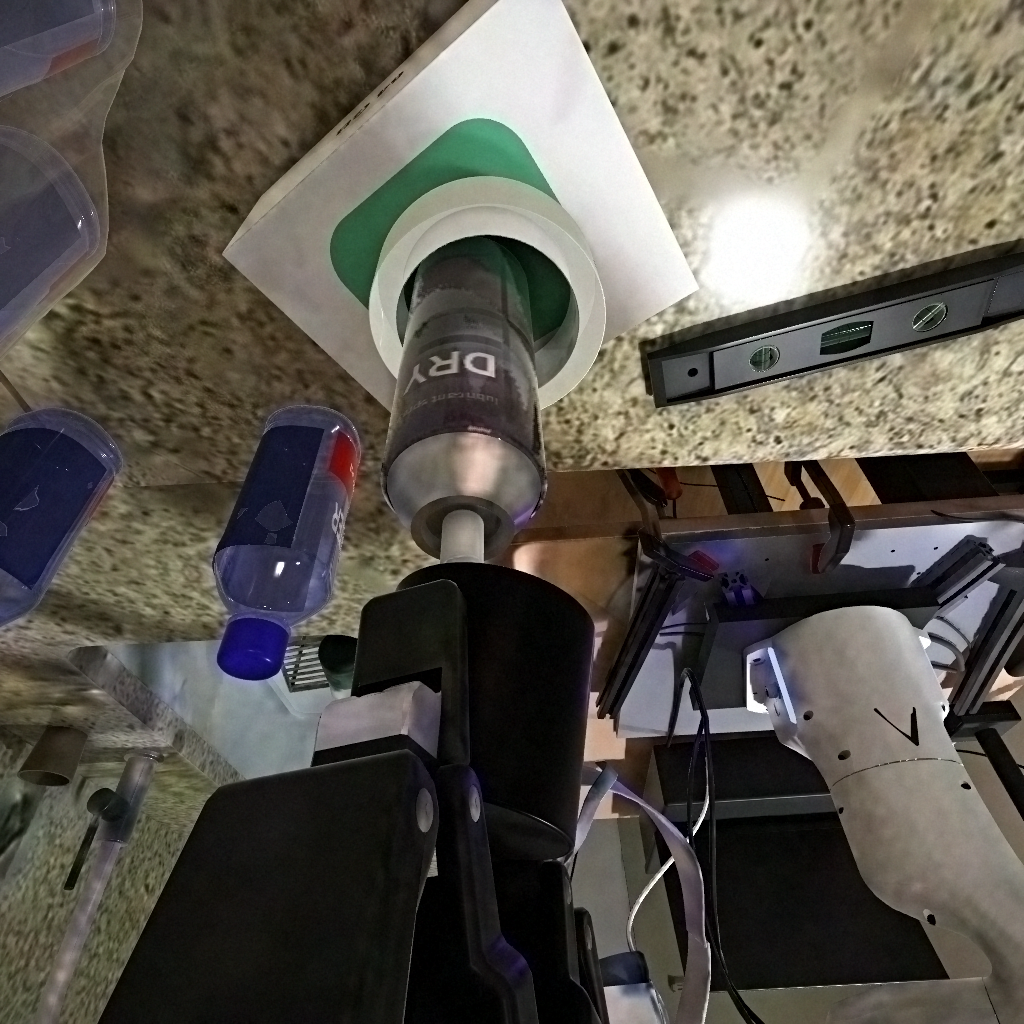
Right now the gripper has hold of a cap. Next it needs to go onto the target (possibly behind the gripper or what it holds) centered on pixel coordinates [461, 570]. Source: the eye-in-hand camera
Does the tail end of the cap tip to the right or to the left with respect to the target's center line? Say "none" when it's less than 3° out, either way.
left
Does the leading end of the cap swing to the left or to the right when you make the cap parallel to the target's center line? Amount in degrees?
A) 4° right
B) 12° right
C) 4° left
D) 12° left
D
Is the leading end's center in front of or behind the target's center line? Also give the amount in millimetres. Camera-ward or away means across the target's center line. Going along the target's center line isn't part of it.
in front, 1.8 mm
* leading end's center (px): (493, 622)
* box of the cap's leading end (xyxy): [394, 560, 595, 670]
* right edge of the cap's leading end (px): (594, 641)
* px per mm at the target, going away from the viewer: 2.2
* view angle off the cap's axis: 61°
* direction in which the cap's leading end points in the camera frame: [0.18, -0.75, 0.64]
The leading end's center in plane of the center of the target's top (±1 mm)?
no
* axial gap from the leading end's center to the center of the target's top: 17.5 mm
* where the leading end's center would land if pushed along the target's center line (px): (492, 566)
